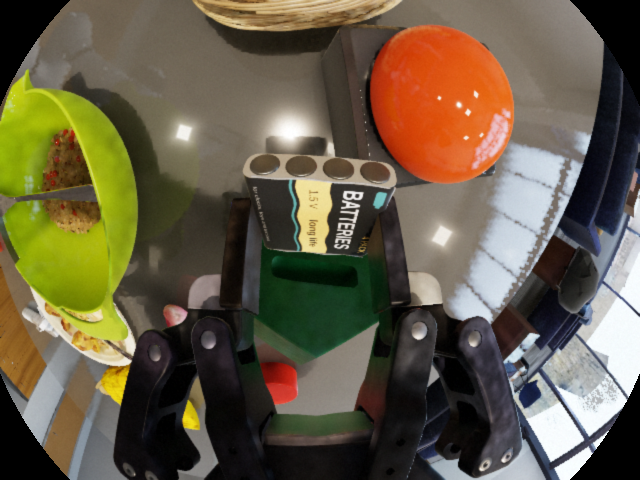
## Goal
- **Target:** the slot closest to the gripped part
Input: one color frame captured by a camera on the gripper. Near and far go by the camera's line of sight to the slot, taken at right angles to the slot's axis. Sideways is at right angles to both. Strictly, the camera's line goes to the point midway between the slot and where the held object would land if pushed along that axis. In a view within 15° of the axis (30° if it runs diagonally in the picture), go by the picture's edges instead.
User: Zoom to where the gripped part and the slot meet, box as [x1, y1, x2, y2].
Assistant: [200, 170, 400, 370]
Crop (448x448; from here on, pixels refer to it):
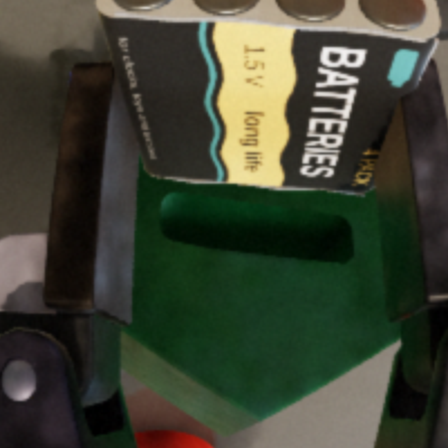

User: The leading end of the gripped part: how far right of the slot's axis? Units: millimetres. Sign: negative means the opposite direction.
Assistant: -6.5

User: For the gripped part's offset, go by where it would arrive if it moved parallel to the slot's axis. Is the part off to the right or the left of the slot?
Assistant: It's off to the left.

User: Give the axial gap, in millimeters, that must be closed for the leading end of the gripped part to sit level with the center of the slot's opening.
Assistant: 25.5 mm

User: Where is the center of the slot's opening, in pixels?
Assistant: (260, 228)

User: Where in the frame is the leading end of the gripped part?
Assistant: (260, 163)

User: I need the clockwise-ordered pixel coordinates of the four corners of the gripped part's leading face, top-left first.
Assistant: (151, 130), (375, 148), (377, 198), (140, 179)

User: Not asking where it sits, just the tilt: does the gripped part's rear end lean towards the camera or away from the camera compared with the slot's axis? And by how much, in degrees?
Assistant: towards, 9.9 degrees

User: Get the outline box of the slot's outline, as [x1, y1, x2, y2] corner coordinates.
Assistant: [157, 189, 355, 264]

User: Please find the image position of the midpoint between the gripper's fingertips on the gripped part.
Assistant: (261, 75)

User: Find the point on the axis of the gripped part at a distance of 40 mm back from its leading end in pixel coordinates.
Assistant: (267, 8)

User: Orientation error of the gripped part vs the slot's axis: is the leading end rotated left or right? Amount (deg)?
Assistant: right, 11.0 degrees

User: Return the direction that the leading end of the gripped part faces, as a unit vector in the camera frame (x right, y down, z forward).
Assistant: [-0.04, 0.52, 0.85]

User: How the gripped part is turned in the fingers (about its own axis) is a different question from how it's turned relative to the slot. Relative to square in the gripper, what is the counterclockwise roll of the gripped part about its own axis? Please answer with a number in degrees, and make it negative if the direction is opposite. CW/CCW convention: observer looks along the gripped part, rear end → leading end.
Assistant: -5.4

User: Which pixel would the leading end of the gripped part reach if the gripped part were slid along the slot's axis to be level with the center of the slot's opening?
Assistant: (231, 225)

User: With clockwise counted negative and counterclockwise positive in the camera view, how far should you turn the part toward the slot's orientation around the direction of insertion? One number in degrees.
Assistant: +3.7°

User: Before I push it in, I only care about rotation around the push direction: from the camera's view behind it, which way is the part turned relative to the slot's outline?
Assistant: Clockwise

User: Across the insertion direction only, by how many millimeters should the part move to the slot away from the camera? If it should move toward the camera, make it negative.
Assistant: +2.9 mm

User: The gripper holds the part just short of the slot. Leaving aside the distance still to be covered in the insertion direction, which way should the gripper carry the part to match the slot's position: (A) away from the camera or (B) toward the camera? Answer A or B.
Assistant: A
